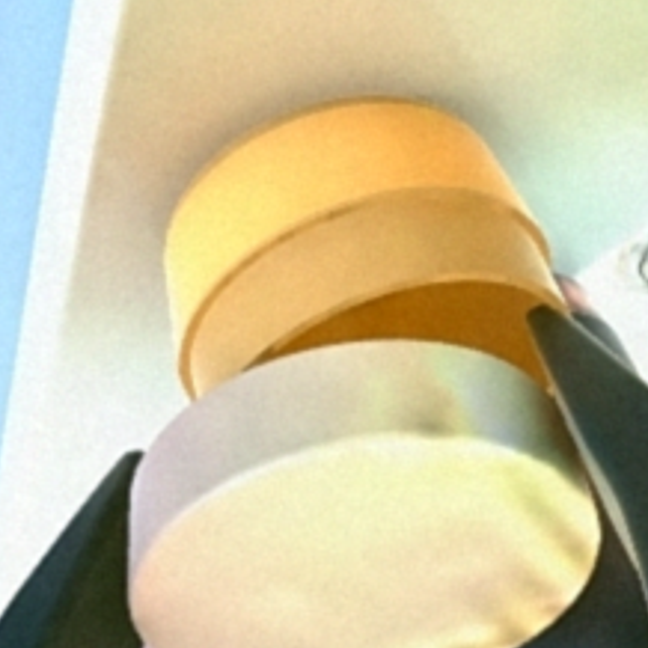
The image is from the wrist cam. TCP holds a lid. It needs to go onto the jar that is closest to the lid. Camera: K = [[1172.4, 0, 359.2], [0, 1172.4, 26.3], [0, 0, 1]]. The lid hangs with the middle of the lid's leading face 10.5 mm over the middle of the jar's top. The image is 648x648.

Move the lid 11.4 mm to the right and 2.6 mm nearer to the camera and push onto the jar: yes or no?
No. Tilt the lid's back end 8° to the right and 7° further from the camera, pivoting on its leading end. Then make that move, and push it straight on.
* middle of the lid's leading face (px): (355, 485)
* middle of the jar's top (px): (398, 398)
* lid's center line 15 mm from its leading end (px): (368, 572)
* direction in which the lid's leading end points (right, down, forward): [-0.14, -0.58, 0.81]
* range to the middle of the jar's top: 20.9 cm
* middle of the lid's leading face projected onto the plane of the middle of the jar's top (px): (337, 429)
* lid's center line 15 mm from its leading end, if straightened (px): (382, 574)
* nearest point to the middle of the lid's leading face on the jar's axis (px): (418, 453)
